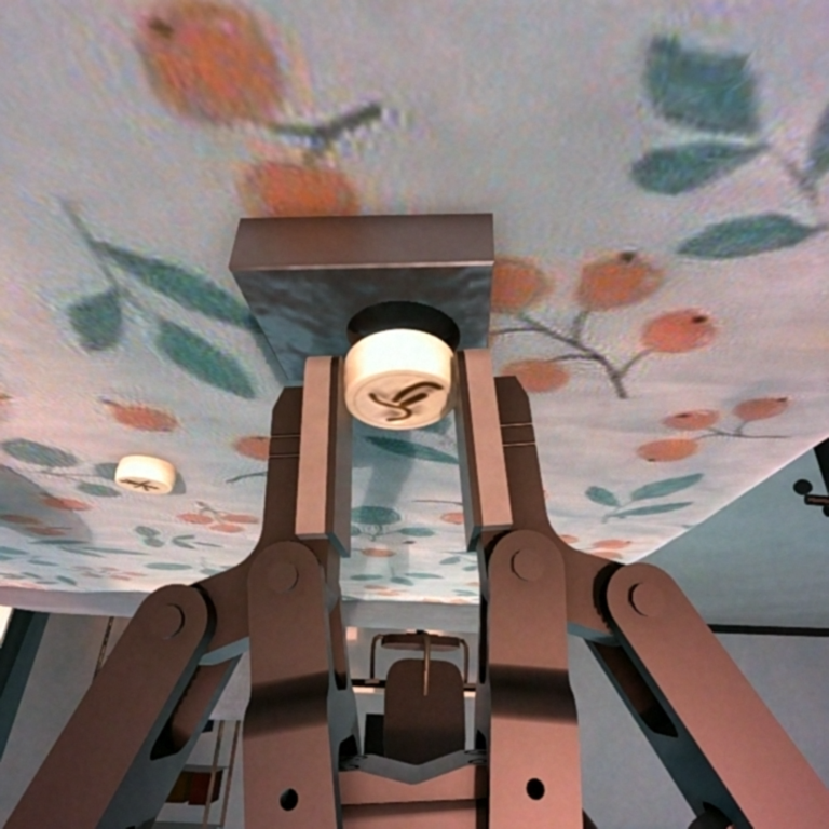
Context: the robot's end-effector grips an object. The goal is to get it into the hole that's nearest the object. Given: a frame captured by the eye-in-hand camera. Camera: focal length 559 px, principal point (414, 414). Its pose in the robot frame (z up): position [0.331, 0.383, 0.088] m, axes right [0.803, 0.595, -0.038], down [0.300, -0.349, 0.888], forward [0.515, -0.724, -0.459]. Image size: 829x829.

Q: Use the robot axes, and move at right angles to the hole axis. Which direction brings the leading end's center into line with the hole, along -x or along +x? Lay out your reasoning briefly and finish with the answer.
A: Move right ≈ 0.4 mm, along [0.83, 0.55, 0.00]
Move to the far side ≈ 7.3 mm, along [0.55, -0.83, 0.00]
x: 0.4 × 0.83 + 7.3 × 0.55 = 4.3 mm
Answer: +x
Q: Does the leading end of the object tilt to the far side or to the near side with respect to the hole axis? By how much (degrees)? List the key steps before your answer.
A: Leading end at (400, 363)
10 mm back along its center line: (401, 401)
If it were straight, that would be at (397, 403)
The difference has a component of 1.8 px to the near side
At about 2.23 px/mm, that's 1.8 / 2.23 = 0.8 mm
Its back end leans asin(0.8 / 10) = 5° that way, so its leading end points to the far side
Answer: Far side, 5 degrees
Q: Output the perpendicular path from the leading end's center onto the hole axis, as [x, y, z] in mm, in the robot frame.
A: [4.4, -5.9, 0.0]
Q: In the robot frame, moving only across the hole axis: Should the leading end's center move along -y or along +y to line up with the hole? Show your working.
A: Move right ≈ 0.4 mm, along [0.83, 0.55, 0.00]
Move to the far side ≈ 7.3 mm, along [0.55, -0.83, 0.00]
y: 0.4 × 0.55 + 7.3 × -0.83 = -5.8 mm
Answer: -y
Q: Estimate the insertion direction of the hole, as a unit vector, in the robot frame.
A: [0.00, 0.00, -1.00]
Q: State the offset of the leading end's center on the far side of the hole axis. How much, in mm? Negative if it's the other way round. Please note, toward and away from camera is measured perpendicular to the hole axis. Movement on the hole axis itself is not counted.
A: -7.3
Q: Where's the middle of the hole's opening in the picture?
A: (403, 337)
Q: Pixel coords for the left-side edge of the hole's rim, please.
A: (346, 333)
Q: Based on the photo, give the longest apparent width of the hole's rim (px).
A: 114 px
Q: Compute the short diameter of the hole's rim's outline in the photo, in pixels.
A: 66 px
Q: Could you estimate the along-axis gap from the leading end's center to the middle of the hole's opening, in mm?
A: 12.4 mm
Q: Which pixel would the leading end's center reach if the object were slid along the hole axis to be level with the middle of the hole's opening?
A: (402, 318)
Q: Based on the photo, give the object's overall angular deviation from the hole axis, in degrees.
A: 6 degrees
